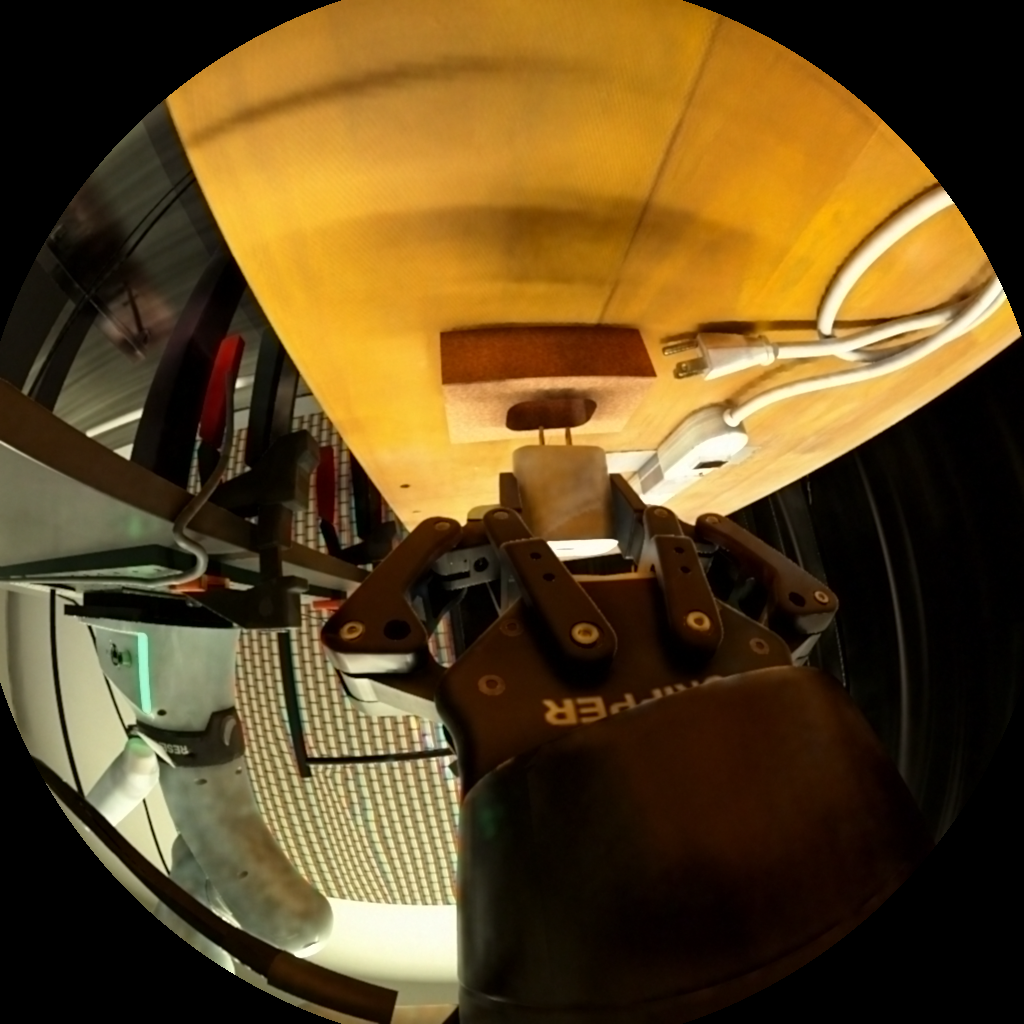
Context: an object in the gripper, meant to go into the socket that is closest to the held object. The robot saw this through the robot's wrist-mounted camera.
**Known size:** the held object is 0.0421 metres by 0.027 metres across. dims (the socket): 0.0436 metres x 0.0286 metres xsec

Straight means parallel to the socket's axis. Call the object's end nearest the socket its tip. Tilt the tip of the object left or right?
Left

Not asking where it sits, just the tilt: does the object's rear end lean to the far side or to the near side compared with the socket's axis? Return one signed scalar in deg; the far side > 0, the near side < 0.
-3.6

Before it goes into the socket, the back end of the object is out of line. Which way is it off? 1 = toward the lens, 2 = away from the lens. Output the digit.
1

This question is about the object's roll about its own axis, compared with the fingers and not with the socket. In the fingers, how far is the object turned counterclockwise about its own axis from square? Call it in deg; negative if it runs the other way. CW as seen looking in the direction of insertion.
-1.6

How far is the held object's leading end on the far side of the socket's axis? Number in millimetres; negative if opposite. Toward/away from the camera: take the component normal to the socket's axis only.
-1.5

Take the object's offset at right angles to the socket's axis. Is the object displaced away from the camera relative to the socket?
No

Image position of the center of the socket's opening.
(550, 415)

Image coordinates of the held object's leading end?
(554, 428)

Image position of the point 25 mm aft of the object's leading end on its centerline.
(559, 476)

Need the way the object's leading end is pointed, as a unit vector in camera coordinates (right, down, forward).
[-0.04, -0.95, 0.31]

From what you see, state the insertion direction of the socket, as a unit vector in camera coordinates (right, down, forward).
[-0.13, -0.96, 0.27]

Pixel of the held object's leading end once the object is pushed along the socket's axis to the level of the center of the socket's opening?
(551, 414)
